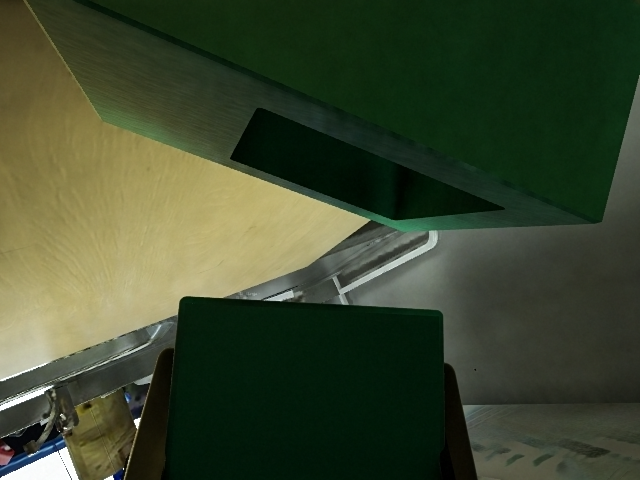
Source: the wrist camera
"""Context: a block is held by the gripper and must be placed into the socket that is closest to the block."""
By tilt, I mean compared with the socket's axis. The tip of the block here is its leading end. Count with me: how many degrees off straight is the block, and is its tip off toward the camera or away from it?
7 degrees, away from the camera.
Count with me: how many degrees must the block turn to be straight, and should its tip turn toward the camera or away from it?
7 degrees, toward the camera.
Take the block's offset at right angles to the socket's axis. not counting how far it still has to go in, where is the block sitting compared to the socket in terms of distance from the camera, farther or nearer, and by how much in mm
farther, 5 mm
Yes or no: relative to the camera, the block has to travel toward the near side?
Yes
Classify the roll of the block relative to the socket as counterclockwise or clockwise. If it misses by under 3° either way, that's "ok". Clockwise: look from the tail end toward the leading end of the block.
Counterclockwise
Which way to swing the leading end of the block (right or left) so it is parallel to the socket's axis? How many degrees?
14° right
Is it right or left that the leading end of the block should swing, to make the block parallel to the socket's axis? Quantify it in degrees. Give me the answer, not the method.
14° right
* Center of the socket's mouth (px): (345, 179)
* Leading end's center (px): (304, 309)
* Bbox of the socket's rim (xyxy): [227, 106, 509, 220]
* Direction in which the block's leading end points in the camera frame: [0.05, -0.98, 0.20]
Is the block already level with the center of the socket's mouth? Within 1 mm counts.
No
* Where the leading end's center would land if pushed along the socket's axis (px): (343, 184)
